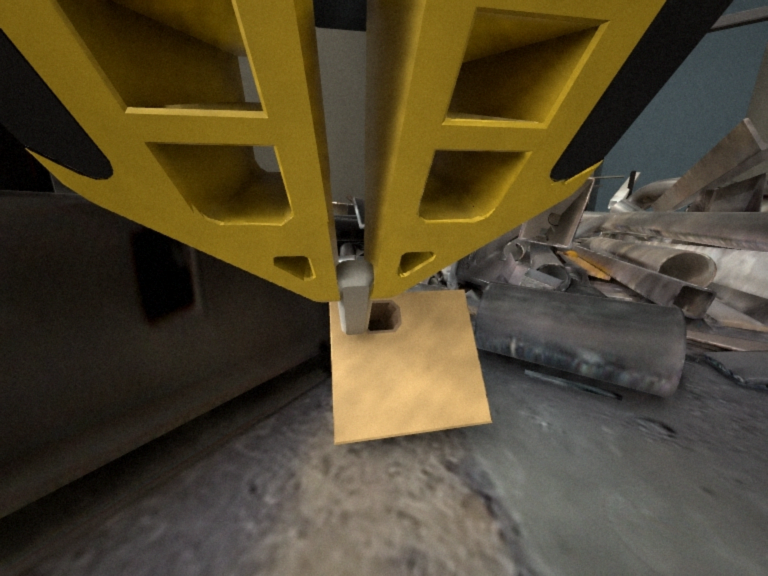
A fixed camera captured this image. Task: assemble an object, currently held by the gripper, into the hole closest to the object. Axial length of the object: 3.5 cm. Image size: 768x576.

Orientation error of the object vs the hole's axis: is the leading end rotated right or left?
right
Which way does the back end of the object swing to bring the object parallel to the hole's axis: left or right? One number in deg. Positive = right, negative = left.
3
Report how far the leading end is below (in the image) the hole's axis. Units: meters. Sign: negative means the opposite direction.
0.0035
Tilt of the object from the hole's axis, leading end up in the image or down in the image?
down
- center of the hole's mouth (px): [380, 316]
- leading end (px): [354, 326]
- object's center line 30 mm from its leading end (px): [354, 281]
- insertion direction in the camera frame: [-0.16, 0.35, 0.92]
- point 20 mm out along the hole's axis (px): [393, 294]
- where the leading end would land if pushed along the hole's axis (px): [354, 327]
